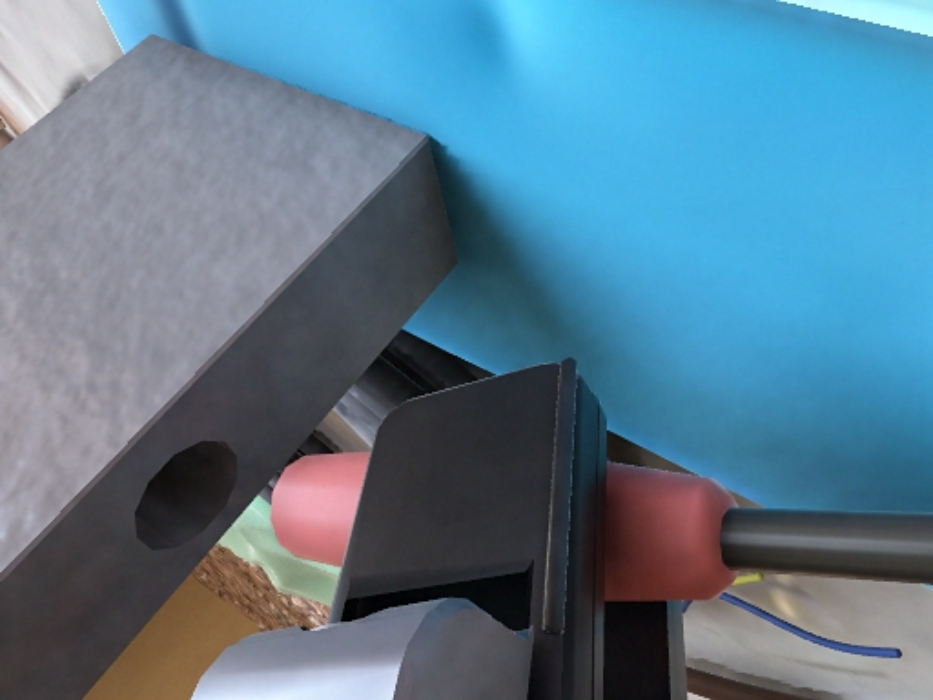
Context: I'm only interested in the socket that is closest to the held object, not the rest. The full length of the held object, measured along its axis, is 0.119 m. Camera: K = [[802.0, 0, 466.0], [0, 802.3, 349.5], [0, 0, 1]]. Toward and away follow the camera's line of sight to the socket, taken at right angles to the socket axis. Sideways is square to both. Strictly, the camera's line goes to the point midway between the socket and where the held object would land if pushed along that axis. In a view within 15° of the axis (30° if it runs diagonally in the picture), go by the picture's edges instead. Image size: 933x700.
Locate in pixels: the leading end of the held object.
(298, 505)

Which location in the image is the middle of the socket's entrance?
(189, 495)

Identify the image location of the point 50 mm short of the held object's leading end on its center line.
(714, 531)

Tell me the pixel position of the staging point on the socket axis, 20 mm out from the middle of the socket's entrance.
(304, 581)

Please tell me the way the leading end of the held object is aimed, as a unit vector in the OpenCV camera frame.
[-0.81, 0.07, 0.58]

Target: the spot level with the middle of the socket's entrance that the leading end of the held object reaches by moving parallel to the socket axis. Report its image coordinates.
(224, 454)

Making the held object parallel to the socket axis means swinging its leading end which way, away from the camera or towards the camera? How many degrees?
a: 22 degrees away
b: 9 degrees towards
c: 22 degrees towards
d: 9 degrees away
c

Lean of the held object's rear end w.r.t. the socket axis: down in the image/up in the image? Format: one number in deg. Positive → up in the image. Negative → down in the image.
19

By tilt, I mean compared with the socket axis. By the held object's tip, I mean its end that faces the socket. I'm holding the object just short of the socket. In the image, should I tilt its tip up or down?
Up

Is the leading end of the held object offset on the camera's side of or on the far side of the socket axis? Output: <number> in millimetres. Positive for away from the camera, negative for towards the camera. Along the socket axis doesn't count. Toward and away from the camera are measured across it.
0.5

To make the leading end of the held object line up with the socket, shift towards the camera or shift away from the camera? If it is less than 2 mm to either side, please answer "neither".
neither

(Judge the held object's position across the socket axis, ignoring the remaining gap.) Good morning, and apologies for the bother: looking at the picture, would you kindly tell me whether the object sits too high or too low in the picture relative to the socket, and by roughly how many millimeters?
Too high, by 6.4 mm

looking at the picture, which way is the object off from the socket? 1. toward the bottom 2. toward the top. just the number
2
